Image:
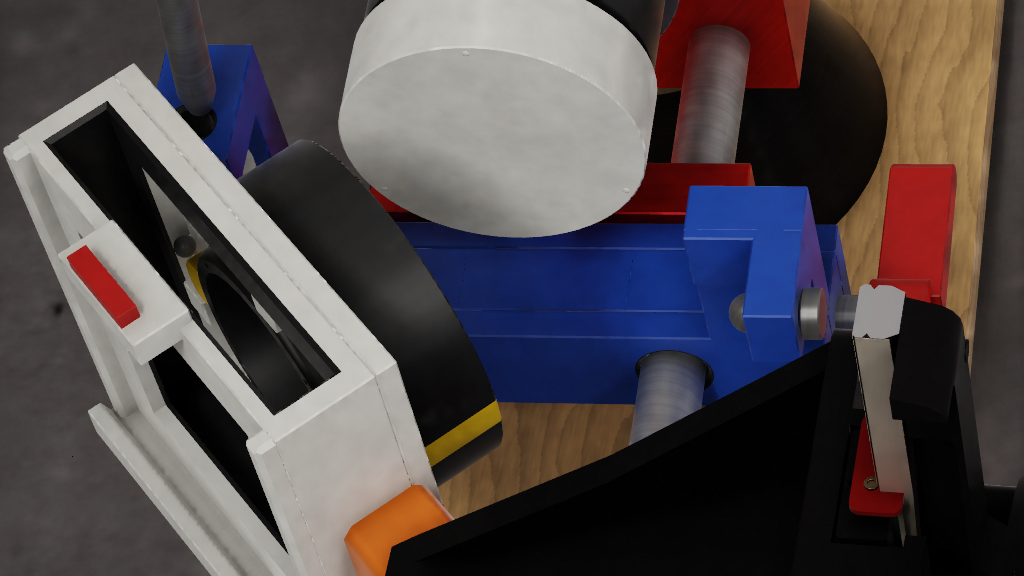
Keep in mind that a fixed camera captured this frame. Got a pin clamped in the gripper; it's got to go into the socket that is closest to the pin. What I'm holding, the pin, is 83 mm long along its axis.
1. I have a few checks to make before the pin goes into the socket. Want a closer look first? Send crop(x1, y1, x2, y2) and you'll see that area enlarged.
crop(120, 0, 290, 170)
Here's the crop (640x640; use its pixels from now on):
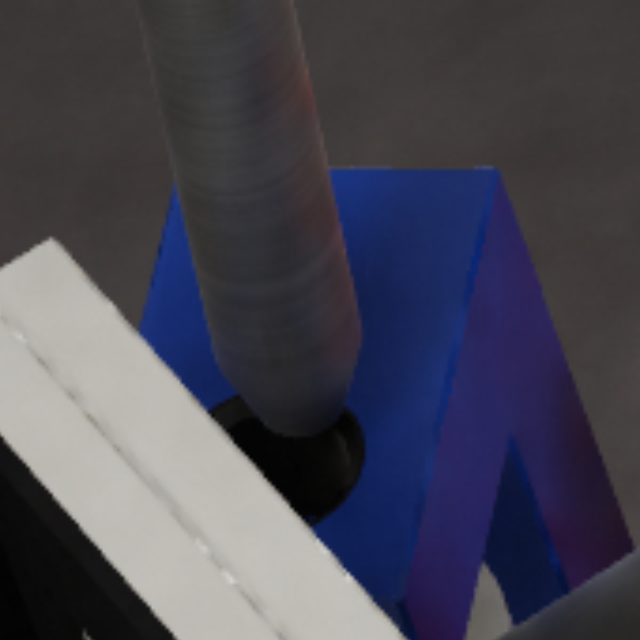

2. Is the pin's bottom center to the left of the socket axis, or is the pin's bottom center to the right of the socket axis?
Right

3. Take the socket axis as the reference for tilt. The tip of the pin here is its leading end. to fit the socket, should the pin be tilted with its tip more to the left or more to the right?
right

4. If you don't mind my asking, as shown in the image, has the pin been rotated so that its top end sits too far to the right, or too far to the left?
Its top end sits 5° too far to the right.

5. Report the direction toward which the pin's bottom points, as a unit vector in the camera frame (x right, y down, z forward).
[0.07, 0.58, 0.81]

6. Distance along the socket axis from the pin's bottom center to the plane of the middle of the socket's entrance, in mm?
0.9 mm

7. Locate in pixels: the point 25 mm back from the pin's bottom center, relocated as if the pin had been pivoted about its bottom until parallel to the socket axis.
(174, 64)

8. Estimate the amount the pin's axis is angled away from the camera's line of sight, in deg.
39°

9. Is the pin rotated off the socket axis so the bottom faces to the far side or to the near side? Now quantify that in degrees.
Far side, 3°

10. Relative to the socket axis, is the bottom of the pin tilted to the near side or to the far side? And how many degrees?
Far side, 3°

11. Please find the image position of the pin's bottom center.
(302, 406)

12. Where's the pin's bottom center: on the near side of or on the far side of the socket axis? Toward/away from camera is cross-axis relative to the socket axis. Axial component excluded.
Far side

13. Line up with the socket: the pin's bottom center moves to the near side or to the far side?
Near side

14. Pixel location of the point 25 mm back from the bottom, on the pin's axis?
(228, 67)
